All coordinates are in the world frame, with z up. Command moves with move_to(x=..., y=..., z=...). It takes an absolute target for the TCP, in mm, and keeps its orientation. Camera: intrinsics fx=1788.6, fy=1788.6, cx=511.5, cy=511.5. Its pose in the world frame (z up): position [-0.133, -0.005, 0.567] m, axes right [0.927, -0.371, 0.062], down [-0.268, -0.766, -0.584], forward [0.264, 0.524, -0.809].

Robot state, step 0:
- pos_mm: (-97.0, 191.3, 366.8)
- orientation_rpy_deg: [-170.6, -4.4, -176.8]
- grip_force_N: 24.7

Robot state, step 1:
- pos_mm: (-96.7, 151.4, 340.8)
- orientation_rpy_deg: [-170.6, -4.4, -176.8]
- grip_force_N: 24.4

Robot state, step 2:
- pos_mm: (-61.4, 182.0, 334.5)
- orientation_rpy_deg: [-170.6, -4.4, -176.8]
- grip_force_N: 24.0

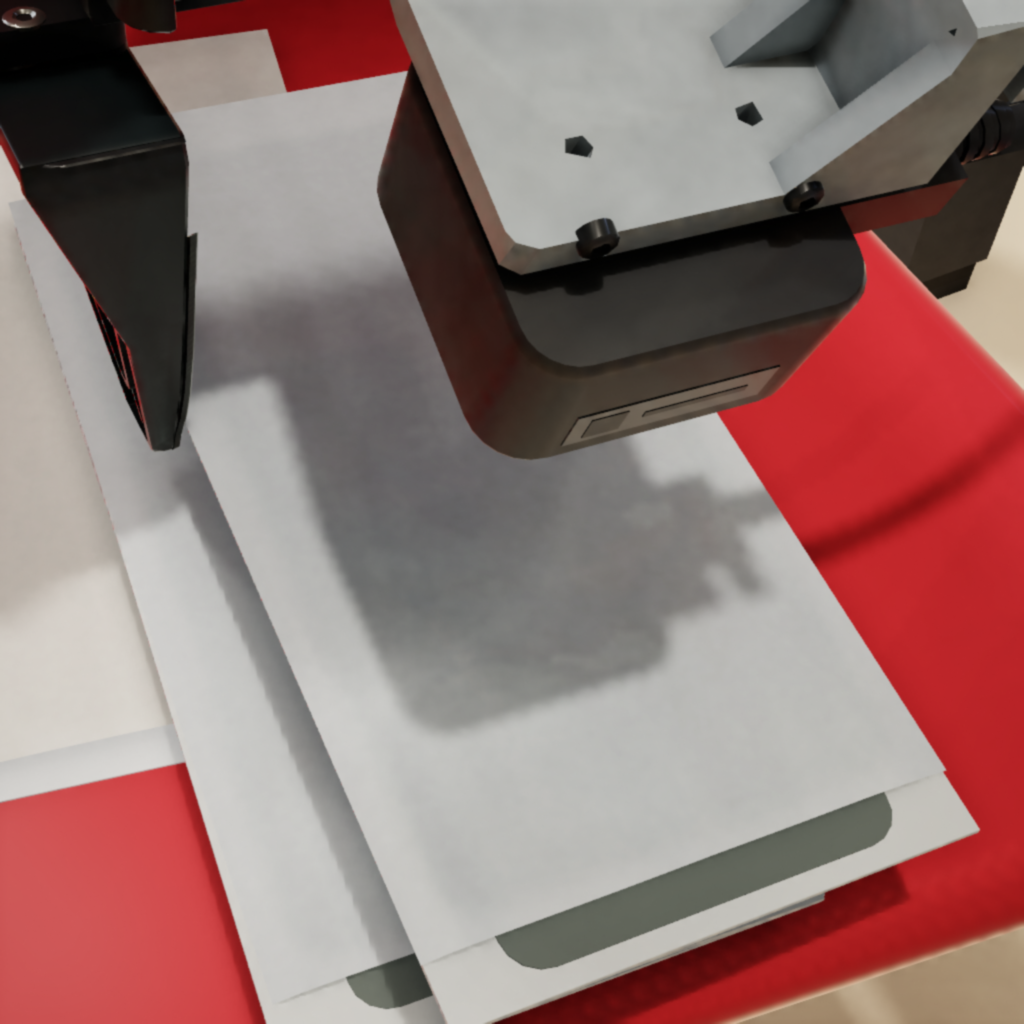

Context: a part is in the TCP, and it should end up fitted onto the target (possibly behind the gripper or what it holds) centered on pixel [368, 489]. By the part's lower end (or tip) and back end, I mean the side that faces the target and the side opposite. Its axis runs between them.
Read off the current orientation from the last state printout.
[-170.6, -4.4, -176.8]
